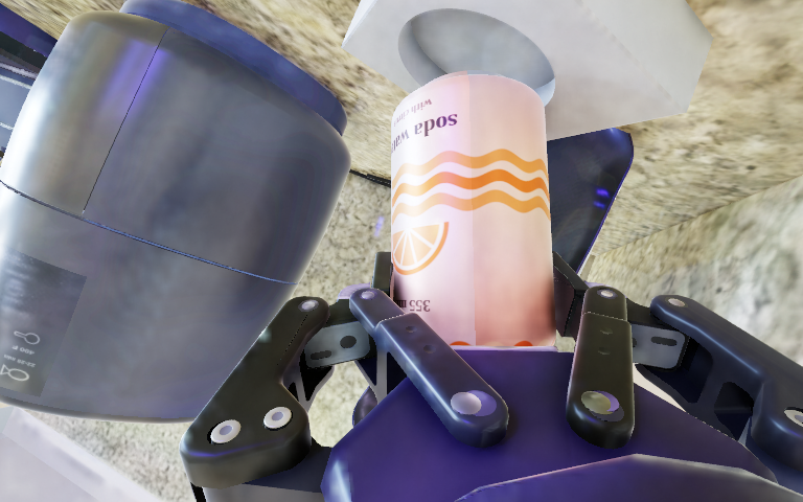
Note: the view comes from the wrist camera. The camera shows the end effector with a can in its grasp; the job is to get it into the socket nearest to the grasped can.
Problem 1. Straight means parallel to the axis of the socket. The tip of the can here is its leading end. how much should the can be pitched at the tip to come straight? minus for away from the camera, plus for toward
+4°

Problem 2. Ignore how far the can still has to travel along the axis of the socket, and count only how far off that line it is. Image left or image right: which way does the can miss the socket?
Image right

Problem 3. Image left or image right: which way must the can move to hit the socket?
Image left

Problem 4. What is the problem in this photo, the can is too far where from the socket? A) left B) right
B

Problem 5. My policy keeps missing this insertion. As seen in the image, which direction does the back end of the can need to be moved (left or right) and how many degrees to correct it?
Left, 22 degrees

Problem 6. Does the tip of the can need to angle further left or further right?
Further right

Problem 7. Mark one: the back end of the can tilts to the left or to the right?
right

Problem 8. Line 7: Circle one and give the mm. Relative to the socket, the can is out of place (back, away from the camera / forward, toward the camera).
Back, away from the camera, 5.0 mm
